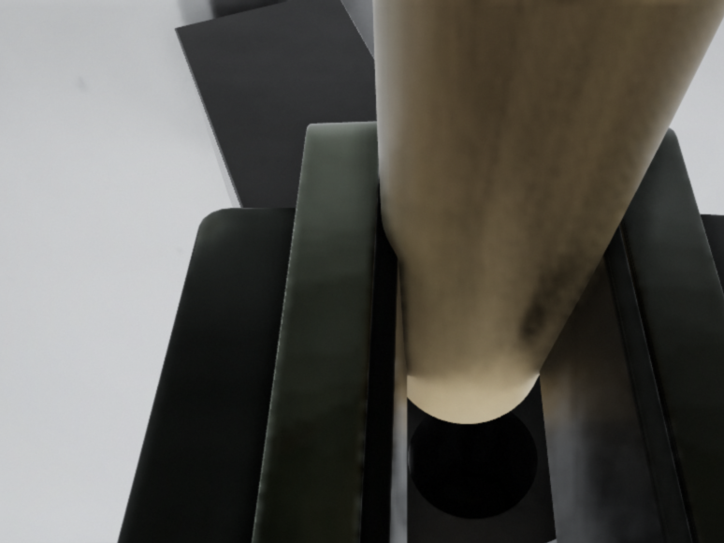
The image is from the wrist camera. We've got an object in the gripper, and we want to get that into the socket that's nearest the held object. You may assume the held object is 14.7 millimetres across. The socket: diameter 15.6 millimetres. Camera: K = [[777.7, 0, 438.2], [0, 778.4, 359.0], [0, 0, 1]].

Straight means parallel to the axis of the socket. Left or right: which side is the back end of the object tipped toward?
Right

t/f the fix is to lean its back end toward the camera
false

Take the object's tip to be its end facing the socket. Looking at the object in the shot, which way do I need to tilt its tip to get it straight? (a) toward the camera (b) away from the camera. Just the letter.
a

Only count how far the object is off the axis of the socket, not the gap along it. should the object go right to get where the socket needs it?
yes

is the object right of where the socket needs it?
no

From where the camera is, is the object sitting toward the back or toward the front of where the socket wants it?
back

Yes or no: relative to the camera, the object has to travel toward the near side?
Yes
